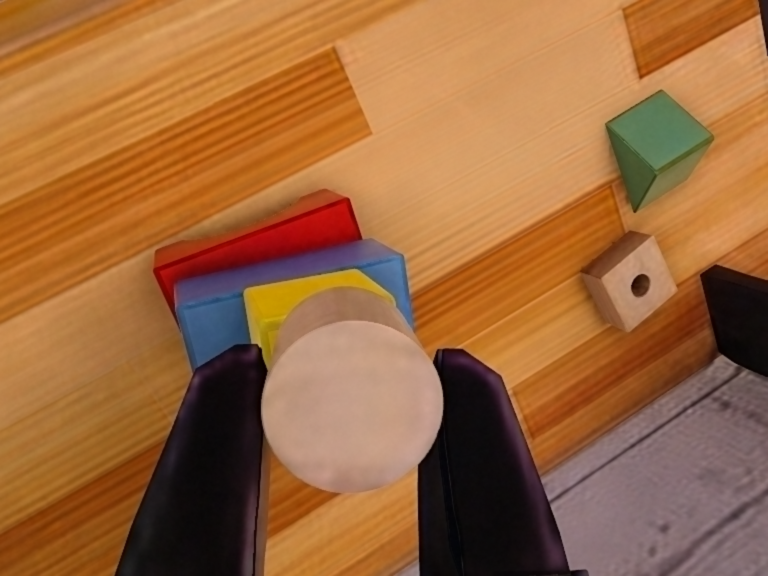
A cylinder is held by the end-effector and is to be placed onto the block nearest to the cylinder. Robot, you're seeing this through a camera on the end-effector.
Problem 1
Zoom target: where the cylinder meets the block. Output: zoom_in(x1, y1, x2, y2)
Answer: zoom_in(170, 210, 520, 560)
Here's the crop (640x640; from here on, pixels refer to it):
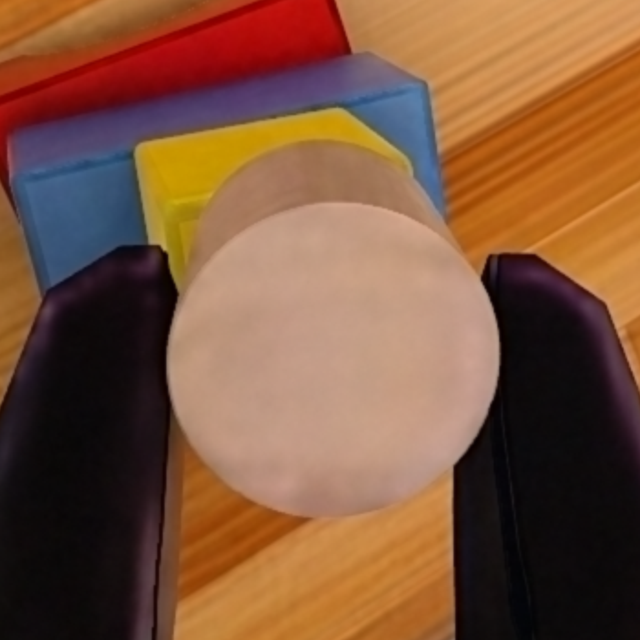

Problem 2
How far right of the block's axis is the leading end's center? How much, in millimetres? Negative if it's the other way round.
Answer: -0.6

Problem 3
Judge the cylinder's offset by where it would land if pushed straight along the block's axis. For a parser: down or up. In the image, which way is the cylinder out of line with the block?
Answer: up

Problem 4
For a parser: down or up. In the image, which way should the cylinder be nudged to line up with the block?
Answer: down

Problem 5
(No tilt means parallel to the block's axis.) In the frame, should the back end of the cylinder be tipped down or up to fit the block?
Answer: down

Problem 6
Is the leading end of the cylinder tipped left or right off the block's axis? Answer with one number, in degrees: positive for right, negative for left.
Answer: 13

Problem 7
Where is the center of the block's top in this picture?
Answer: [307, 295]

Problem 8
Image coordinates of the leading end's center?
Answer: [319, 264]

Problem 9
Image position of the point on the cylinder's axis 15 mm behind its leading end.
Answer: [326, 308]

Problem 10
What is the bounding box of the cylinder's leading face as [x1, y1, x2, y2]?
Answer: [190, 138, 446, 384]

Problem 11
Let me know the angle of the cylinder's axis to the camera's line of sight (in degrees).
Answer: 17

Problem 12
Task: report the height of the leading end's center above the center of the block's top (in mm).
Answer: 8.1

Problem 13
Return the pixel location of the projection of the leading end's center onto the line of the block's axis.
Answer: [325, 322]

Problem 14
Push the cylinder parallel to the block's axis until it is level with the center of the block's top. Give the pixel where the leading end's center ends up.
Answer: [301, 240]

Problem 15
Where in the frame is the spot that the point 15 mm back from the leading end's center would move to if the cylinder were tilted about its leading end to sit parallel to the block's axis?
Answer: [360, 316]
